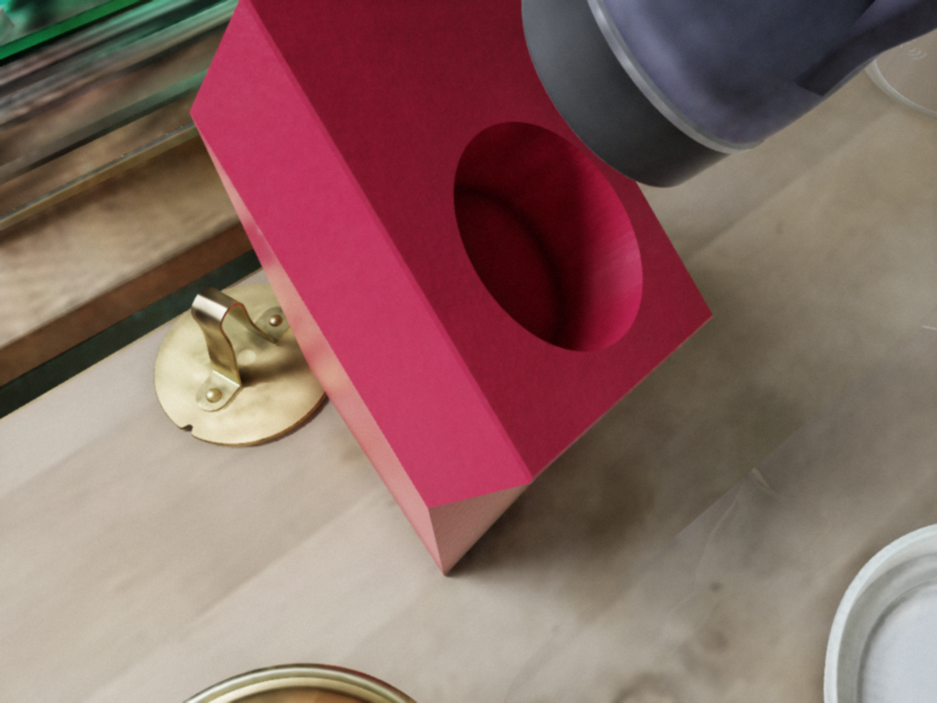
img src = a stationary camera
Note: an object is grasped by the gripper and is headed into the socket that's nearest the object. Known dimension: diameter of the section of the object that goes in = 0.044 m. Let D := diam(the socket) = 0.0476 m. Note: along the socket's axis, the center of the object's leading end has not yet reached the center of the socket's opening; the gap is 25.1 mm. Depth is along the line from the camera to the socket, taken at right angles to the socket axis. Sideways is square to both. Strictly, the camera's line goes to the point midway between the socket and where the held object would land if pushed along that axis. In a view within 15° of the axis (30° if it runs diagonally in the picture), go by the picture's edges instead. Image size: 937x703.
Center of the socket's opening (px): [557, 232]
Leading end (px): [617, 73]
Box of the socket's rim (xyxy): [454, 121, 642, 351]
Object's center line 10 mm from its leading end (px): [665, 34]
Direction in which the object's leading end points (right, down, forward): [-0.58, 0.30, 0.76]
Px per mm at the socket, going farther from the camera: 3.3
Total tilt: 1°
